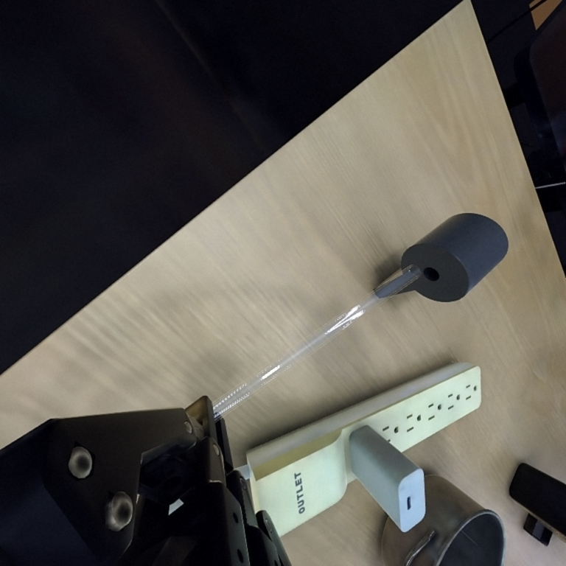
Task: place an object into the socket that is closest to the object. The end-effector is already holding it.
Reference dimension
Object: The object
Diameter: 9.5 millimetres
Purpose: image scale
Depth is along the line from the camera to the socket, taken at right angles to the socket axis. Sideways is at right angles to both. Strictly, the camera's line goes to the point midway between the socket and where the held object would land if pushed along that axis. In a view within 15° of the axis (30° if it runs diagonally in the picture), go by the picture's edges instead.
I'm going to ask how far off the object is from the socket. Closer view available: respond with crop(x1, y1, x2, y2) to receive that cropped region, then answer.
crop(370, 220, 470, 320)
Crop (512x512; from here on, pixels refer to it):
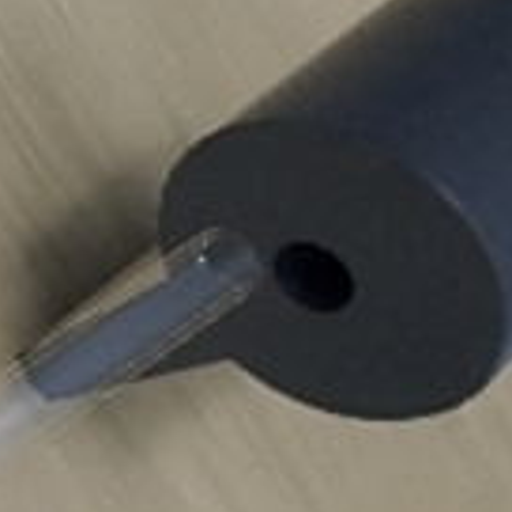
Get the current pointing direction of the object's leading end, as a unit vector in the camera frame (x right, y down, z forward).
[0.83, -0.52, 0.20]
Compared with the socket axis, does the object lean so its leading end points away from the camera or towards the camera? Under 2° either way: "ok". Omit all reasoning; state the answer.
towards
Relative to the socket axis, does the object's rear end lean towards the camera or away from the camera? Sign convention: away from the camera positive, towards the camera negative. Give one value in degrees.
6
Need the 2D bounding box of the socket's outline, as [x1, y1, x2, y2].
[272, 242, 354, 312]
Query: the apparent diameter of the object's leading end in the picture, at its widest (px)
77
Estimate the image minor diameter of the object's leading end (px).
47
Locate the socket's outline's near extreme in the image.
[338, 257]
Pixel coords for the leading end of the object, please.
[230, 259]
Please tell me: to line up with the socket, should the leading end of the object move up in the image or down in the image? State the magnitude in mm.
8.2 mm down
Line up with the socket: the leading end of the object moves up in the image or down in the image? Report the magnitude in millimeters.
8.2 mm down
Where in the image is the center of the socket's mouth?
[312, 277]
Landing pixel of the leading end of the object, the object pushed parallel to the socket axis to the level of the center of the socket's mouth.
[278, 219]
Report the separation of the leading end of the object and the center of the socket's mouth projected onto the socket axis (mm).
10.3
